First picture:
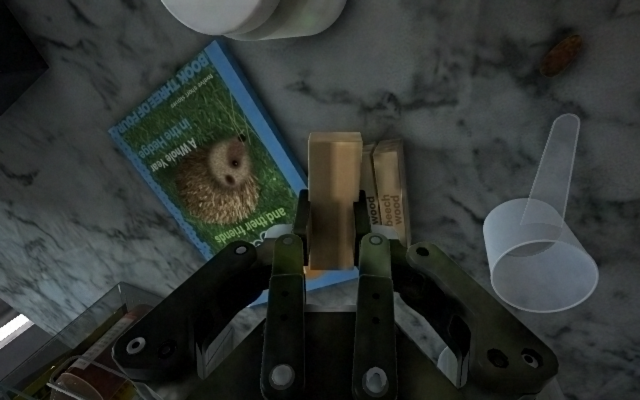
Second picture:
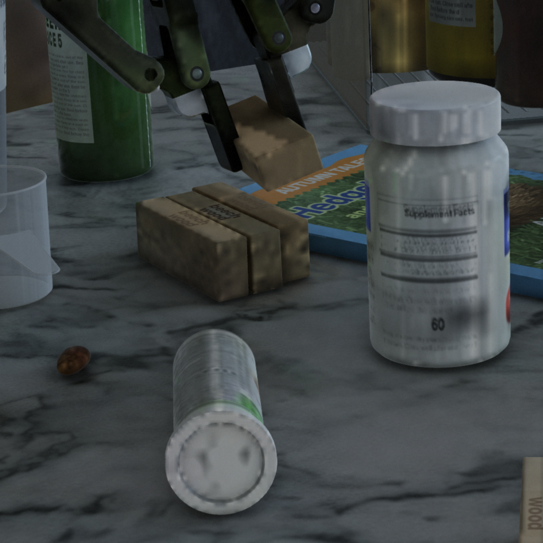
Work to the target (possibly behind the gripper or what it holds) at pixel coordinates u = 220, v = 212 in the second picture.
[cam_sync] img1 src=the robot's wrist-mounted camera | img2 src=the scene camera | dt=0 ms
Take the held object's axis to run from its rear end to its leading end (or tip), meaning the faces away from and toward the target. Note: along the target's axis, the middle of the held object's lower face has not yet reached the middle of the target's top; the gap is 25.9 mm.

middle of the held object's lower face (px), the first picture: [333, 198]
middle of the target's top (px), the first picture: [367, 211]
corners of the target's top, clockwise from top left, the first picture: [345, 157], [370, 154], [387, 259], [365, 259]
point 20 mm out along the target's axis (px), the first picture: [361, 227]
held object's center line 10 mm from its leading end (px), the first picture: [333, 207]
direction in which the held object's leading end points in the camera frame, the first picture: [0.04, -0.47, 0.88]
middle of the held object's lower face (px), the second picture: [267, 158]
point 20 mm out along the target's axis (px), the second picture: [217, 166]
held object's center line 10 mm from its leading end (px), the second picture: [260, 136]
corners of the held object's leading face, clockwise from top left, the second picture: [214, 148], [267, 127], [325, 169], [267, 193]
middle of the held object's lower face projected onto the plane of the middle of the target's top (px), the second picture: [270, 219]
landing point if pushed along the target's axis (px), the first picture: [344, 179]
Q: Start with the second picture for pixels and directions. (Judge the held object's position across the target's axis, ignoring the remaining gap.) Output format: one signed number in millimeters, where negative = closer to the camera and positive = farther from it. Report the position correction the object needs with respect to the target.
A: 14.4
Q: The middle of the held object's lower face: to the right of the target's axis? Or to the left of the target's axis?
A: right
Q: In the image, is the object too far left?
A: No
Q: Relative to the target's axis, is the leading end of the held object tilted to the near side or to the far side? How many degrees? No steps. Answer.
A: 5° to the far side
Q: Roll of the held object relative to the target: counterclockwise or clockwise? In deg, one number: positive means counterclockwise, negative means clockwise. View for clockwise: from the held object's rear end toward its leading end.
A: -13
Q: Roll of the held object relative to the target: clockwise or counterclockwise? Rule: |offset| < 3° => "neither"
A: clockwise
